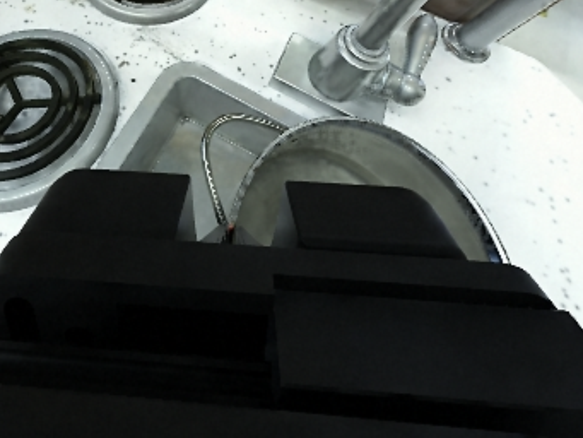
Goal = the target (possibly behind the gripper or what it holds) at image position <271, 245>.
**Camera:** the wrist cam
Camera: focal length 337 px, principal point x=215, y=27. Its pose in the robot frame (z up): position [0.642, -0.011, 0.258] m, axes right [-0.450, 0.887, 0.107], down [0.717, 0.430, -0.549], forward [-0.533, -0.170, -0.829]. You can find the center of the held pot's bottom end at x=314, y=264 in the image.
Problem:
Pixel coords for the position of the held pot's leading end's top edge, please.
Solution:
x=303, y=164
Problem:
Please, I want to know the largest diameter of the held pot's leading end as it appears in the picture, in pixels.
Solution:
238 px
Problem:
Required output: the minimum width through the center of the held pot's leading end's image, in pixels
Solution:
176 px
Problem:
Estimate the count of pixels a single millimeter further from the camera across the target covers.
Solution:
1.5
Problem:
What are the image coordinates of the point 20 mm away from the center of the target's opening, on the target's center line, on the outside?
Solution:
x=279, y=245
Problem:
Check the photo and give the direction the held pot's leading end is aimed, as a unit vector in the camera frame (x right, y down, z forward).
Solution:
[-0.18, 0.53, 0.83]
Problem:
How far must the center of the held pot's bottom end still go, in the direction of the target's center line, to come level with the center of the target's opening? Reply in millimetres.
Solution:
Hard to tell from nearly end-on: roughly 22 to 49 mm. A look from the side would settle it.
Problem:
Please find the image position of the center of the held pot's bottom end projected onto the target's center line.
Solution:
x=286, y=244
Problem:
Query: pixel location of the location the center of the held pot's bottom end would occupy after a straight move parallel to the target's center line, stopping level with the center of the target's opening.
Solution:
x=296, y=262
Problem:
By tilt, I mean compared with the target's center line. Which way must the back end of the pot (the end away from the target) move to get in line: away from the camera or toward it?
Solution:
Toward it
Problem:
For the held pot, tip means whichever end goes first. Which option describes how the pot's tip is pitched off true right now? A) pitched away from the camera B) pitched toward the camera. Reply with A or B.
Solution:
B
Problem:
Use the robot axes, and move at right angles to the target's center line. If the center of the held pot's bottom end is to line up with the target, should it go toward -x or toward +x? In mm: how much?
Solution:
-x, 1 mm
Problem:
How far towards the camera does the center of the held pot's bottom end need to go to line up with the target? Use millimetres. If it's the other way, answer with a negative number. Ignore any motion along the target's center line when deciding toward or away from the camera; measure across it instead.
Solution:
15
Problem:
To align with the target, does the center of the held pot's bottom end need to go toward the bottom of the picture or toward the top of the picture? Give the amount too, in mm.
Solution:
up, 9 mm
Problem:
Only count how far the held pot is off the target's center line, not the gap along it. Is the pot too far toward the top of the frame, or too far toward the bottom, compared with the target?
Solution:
Too far toward the bottom
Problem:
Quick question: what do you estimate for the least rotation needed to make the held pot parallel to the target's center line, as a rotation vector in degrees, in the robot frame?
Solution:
[4, 1, 0]
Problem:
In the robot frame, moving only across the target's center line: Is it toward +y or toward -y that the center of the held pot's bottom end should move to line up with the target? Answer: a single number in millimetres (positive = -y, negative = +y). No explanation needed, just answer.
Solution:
18
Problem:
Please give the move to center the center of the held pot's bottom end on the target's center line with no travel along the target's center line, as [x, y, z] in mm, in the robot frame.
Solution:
[-1.4, -17.8, 0.0]
